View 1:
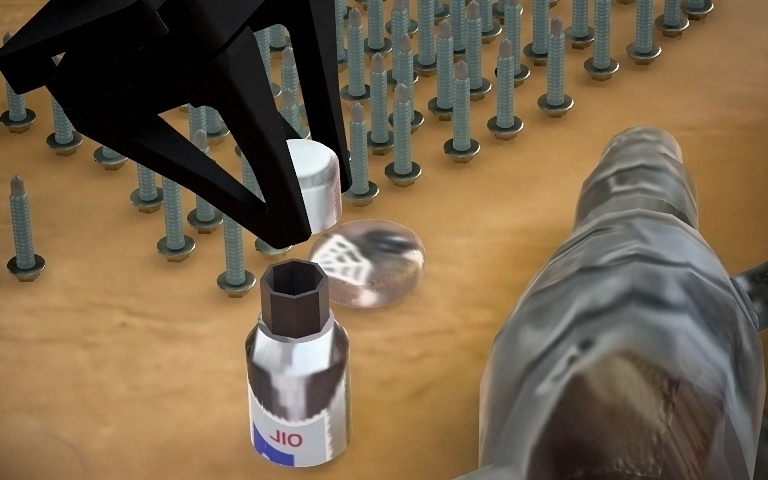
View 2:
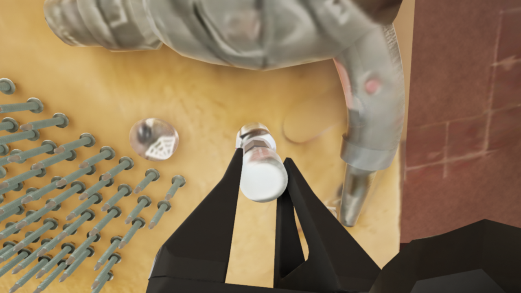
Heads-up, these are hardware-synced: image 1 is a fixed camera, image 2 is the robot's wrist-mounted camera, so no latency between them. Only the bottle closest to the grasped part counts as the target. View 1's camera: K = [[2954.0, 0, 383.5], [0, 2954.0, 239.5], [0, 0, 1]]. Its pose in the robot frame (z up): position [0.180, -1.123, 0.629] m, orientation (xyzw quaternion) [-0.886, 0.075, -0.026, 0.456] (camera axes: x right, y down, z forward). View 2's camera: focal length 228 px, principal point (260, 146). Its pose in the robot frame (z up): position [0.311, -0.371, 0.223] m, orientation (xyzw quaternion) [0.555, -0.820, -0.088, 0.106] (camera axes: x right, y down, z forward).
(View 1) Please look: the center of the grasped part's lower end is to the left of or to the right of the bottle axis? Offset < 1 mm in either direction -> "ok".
Right
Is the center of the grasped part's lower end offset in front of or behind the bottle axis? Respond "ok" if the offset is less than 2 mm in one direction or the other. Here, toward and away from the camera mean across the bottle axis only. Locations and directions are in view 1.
ok
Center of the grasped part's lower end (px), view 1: (299, 211)
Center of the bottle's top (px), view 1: (293, 278)
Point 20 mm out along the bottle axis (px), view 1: (291, 227)
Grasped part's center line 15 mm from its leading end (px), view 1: (297, 172)
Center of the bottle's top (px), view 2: (258, 159)
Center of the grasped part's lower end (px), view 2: (260, 168)
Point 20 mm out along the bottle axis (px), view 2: (260, 169)
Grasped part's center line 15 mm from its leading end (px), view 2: (263, 178)
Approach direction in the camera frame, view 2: [-0.08, -0.26, 0.96]
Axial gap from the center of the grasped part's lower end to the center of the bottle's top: 26 mm
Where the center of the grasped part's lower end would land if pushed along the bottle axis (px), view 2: (257, 155)
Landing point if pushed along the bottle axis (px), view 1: (302, 278)
